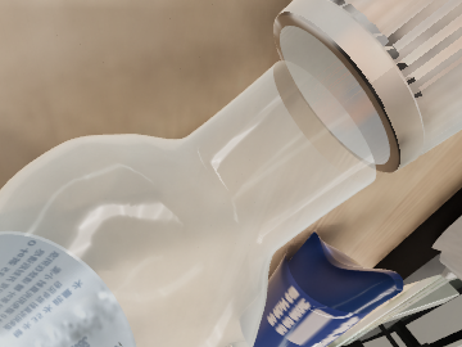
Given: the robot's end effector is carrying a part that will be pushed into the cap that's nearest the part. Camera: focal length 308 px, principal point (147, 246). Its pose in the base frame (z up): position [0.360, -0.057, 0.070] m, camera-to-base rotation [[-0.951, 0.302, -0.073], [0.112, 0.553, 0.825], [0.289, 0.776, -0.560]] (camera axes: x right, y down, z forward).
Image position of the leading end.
(320, 124)

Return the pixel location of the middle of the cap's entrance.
(330, 99)

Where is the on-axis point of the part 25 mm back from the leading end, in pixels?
(203, 215)

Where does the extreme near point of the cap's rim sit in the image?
(355, 76)

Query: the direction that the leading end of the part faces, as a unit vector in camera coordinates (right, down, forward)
[0.74, -0.58, -0.34]

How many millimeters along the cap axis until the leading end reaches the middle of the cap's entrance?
3 mm

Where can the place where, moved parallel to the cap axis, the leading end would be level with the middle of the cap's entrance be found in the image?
(339, 110)

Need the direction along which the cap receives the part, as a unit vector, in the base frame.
[-0.83, -0.55, 0.00]

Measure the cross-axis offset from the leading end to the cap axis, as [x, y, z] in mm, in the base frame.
[0.8, -1.3, -1.9]

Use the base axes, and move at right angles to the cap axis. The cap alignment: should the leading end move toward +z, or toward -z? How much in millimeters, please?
-z, 2 mm

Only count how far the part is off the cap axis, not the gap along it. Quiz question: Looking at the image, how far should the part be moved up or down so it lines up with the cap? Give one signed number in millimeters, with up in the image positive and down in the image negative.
+2 mm

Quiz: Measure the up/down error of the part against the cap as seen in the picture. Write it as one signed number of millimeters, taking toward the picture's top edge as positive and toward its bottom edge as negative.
-2 mm

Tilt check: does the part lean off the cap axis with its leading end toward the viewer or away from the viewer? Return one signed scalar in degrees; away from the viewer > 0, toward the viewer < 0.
+3

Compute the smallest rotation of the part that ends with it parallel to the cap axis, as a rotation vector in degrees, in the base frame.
[-1, 2, 2]

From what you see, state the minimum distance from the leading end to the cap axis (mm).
2 mm
